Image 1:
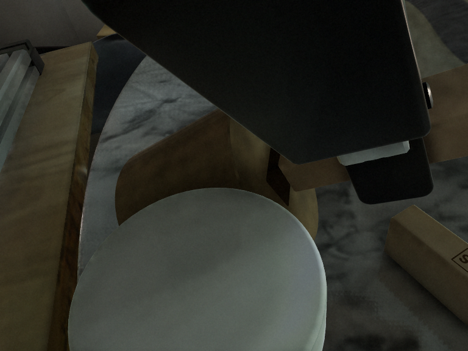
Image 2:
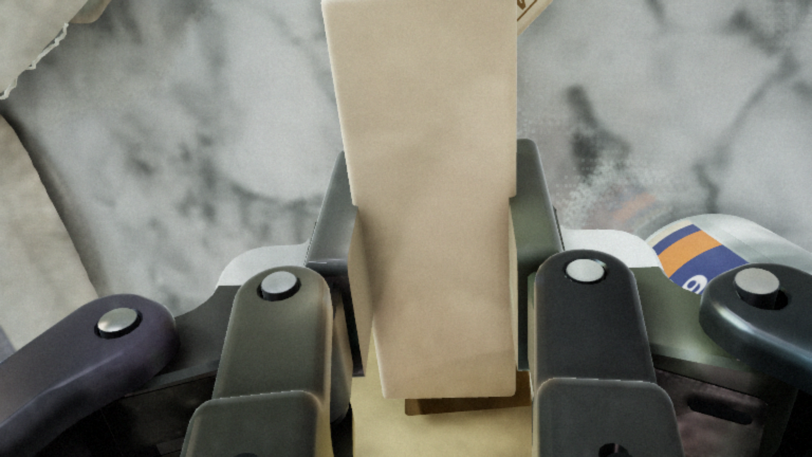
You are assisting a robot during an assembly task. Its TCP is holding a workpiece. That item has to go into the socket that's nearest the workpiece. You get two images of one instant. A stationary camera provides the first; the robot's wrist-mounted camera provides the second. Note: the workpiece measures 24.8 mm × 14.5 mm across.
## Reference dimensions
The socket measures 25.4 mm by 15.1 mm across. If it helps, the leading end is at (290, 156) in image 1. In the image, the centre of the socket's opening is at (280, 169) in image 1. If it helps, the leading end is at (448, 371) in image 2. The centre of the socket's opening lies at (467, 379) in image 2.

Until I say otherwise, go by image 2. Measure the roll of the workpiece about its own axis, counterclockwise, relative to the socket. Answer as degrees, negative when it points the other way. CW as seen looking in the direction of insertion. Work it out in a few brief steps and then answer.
Across its leading end, its midline runs from (385, 372) to (512, 369)
Matched to the socket, that would run from (385, 373) to (512, 368)
So it's rolled about 1° clockwise
Answer: -1
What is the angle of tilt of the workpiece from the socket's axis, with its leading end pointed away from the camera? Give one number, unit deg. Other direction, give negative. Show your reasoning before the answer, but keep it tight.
If it were straight, the workpiece would be seen about 38° from end-on
It's seen about 43° from end-on
Its rear end leans 43 - 38 = 5° away from the camera, so its leading end points towards the camera
Answer: -5
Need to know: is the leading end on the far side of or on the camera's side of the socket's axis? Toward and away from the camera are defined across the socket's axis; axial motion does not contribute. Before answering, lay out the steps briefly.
Image 2: leading end at (448, 371), socket at (467, 379)
Image 1: leading end at (290, 156), socket at (280, 169)
Let g be the gap along the axis, d the offset away from image 2's camera, and s the offset to the right in image 2
s ≈ -3.4 mm
In image 2 it looks 2.1 mm out along the axis: 0.61 g + 0.79 d + 0.02 s = 2.1
In image 1 it looks 5.4 mm out along the axis: 0.92 g + 0.28 d - 0.29 s = 5.4
Solving: g = 5.2 mm, d = -1.3 mm
Answer: camera's side
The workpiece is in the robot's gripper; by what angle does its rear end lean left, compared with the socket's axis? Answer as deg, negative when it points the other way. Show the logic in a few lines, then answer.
Leading end at (448, 371)
50 mm back along its center line: (431, 143)
If it were straight, that would be at (406, 161)
The difference has a component of 28.5 px right
At about 6.62 px/mm, that's 28.5 / 6.62 = 4.3 mm
Its rear end leans asin(4.3 / 50) = 5° that way, so its leading end points left
Answer: -5
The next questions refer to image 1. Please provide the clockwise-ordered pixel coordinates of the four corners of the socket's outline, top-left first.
(272, 135), (292, 160), (288, 207), (265, 180)
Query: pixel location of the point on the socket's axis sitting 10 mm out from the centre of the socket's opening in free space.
(303, 160)
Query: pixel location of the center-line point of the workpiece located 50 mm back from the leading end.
(443, 115)
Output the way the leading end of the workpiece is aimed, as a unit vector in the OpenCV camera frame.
[-0.83, 0.22, 0.52]
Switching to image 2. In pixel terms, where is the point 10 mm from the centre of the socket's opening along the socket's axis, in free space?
(461, 346)
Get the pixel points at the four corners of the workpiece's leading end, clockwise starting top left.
(388, 346), (509, 342), (515, 398), (382, 401)
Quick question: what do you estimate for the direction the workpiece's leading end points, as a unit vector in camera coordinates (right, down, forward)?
[0.09, 0.82, 0.57]
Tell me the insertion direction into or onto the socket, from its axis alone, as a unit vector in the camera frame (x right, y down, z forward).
[0.17, 0.76, 0.63]
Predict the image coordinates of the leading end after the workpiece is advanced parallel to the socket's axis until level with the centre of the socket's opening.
(451, 387)
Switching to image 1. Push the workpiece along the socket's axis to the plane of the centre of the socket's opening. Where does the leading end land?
(278, 161)
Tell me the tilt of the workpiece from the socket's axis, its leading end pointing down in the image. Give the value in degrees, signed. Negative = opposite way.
-7
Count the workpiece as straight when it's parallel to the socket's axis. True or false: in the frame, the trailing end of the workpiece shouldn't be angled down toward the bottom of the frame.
True
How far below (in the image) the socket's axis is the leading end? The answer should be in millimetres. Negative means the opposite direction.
-3.3
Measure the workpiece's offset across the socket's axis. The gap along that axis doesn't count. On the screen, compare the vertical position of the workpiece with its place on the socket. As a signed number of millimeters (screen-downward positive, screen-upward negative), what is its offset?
-3.3 mm
